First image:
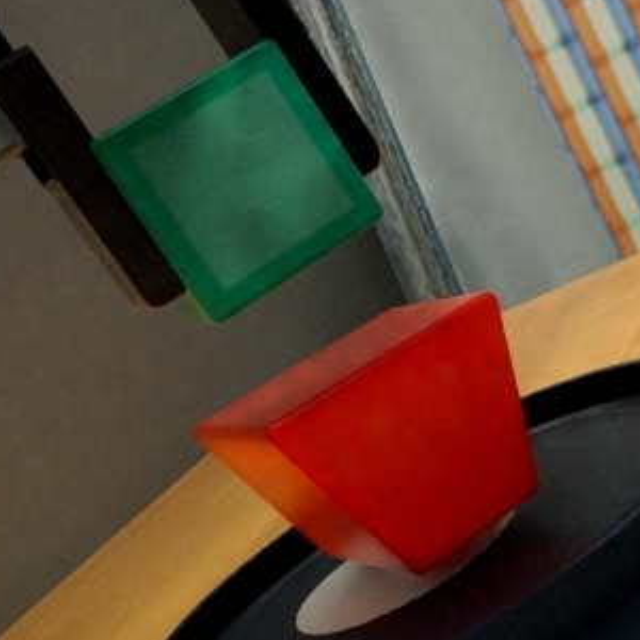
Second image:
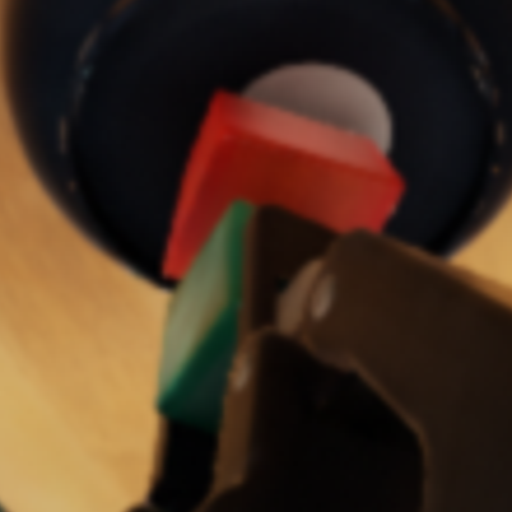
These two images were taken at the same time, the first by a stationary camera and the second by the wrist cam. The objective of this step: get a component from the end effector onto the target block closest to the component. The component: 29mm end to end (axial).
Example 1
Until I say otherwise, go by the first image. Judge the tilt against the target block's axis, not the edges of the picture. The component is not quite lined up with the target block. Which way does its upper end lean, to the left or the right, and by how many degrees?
To the left, 5°
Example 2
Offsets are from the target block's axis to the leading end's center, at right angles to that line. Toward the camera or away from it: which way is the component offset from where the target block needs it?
Toward
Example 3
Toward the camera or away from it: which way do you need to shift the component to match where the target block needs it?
Away
